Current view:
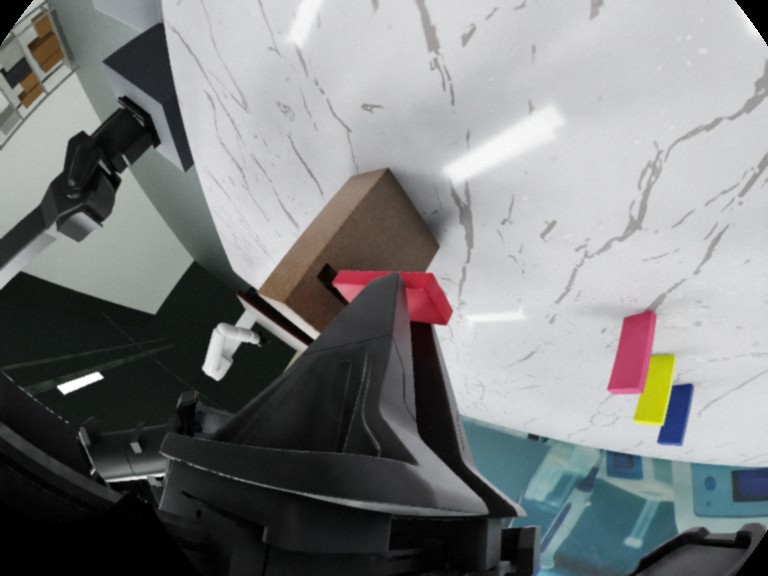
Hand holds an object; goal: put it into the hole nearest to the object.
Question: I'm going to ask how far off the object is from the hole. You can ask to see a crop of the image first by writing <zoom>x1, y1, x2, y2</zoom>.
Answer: <zoom>270, 190, 490, 410</zoom>
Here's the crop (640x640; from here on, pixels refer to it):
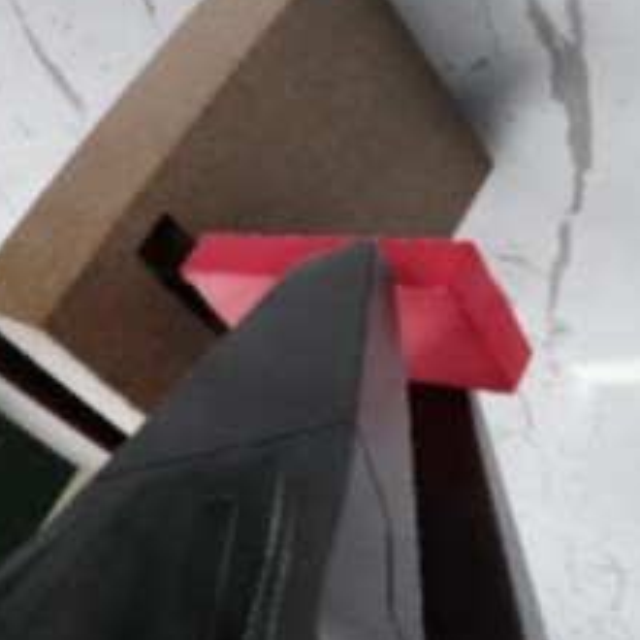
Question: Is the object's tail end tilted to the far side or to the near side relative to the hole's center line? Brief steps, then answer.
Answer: Leading end at (229, 297)
30 mm back along its center line: (398, 312)
If it were straight, that would be at (382, 330)
The difference has a component of 13.1 px to the far side
At about 5.69 px/mm, that's 13.1 / 5.69 = 2.3 mm
Its tail end leans asin(2.3 / 30) = 4° that way, so its leading end points to the near side
So: far side
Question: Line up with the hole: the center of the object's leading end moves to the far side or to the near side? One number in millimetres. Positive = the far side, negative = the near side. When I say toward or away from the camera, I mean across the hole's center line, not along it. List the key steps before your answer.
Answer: Leading end at (229, 297), hole at (194, 277)
Gap along the axis ≈ 11.4 mm
Pushed straight in, it lands at (184, 287)
Its miss has a component of 7.5 px to the near side
Scale that way ≈ 5.39 px/mm
Offset = 7.5 / 5.39 = 1.4 mm
So: 1.4
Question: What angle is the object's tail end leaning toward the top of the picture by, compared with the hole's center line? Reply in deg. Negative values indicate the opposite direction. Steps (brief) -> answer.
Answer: Leading end at (229, 297)
30 mm back along its center line: (398, 312)
If it were straight, that would be at (382, 330)
The difference has a component of 20.2 px toward the top of the picture
At about 8.47 px/mm, that's 20.2 / 8.47 = 2.4 mm
Its tail end leans asin(2.4 / 30) = 5° that way, so its leading end points toward the bottom of the picture
So: 5
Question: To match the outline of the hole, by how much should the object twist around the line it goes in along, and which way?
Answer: Anticlockwise, 4°.
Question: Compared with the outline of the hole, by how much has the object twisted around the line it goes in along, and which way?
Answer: Clockwise, 4°.
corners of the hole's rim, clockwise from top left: (165, 210), (249, 297), (221, 339), (133, 255)
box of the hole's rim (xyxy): [133, 210, 249, 339]
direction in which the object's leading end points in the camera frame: [-0.75, -0.05, 0.66]
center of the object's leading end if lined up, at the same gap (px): (239, 286)
